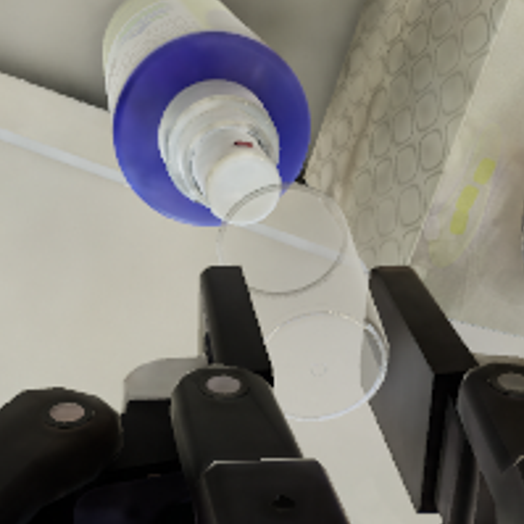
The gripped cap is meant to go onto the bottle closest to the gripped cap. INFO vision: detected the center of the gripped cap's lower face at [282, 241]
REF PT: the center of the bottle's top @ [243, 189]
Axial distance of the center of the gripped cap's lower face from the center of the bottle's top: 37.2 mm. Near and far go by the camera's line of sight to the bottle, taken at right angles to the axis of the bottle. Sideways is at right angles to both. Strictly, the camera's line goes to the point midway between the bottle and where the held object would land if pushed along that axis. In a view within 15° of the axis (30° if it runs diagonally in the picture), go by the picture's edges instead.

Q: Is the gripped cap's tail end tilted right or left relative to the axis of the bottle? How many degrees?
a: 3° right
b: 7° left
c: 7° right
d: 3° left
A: b
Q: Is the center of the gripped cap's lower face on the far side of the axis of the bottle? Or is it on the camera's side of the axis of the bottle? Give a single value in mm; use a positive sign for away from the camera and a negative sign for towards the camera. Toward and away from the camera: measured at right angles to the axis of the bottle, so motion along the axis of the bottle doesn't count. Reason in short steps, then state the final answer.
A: Leading end at [282, 241], bottle at [243, 189]
Gap along the axis ≈ 37.2 mm
Pushed straight on, it lands at [250, 185]
Its miss has a component of 0.5 px towards the camera
Scale that way ≈ 4.59 px/mm
Offset = 0.5 / 4.59 = 0.1 mm
Answer: -0.1
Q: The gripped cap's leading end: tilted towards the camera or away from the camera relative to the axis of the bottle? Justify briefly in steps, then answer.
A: If it were straight, the gripped cap would be seen about 21° from end-on
It's seen about 32° from end-on
Its tail end leans 32 - 21 = 11° away from the camera, so its leading end points towards the camera
Answer: towards
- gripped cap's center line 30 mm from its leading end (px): [310, 341]
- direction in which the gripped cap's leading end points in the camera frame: [-0.03, -0.53, 0.85]
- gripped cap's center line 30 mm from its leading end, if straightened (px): [317, 304]
